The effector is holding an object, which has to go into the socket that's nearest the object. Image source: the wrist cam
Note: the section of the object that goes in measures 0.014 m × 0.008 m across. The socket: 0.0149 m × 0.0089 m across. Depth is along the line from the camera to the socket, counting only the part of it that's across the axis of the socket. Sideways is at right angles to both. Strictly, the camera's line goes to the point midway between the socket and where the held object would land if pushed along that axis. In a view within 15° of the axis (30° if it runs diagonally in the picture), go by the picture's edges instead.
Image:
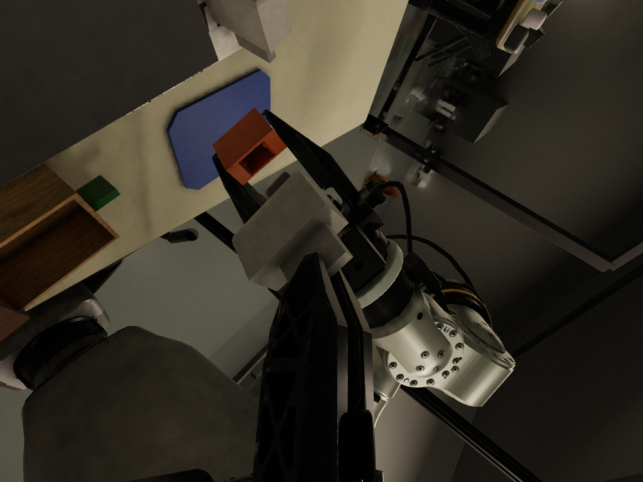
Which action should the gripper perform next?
Twist the object 7° clockwise, as seen from its tail end. Move the object 2.0 mm left and 1.6 mm towards the camera. Then guide it straight in.
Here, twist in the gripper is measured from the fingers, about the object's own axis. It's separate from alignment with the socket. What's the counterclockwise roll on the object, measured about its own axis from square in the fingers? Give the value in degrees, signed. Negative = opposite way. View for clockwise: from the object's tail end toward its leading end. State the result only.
0
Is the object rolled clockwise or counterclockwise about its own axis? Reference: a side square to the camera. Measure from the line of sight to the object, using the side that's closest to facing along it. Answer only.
counterclockwise
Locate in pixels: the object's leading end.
[278, 182]
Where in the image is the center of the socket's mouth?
[257, 158]
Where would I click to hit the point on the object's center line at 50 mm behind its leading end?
[325, 251]
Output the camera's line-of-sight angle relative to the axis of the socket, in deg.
34°
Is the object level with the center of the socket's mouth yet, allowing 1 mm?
no
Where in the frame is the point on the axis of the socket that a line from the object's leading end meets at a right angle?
[273, 182]
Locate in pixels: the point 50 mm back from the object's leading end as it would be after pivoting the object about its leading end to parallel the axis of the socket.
[324, 251]
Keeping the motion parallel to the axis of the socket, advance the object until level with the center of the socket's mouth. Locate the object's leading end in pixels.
[262, 158]
